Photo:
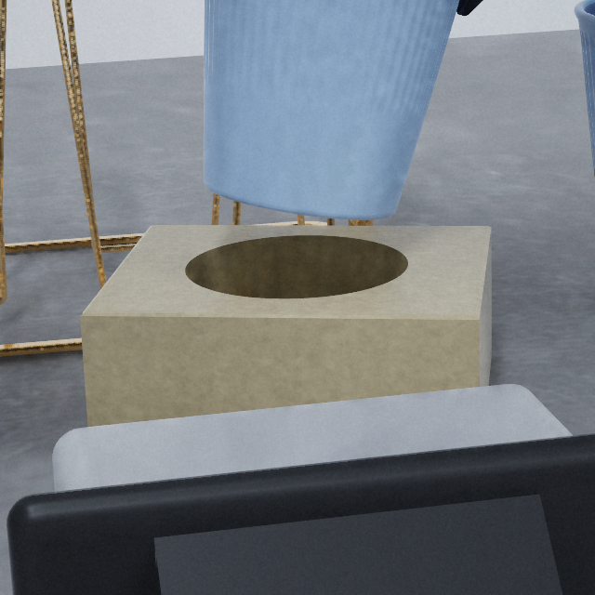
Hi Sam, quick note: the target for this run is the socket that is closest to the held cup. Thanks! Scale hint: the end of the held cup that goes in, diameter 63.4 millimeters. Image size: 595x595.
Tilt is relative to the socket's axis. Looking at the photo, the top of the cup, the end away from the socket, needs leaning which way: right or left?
left

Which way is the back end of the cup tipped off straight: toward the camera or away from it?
The back end is tipped away from the camera.

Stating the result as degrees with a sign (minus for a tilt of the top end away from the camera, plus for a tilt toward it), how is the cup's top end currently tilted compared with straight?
-5.5°

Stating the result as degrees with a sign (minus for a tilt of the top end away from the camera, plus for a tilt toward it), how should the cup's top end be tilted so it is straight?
+5.5°

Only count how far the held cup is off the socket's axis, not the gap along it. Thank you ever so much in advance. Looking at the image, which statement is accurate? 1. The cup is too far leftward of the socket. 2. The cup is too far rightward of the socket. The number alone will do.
2

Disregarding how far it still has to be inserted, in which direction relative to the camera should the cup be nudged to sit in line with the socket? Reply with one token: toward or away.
toward
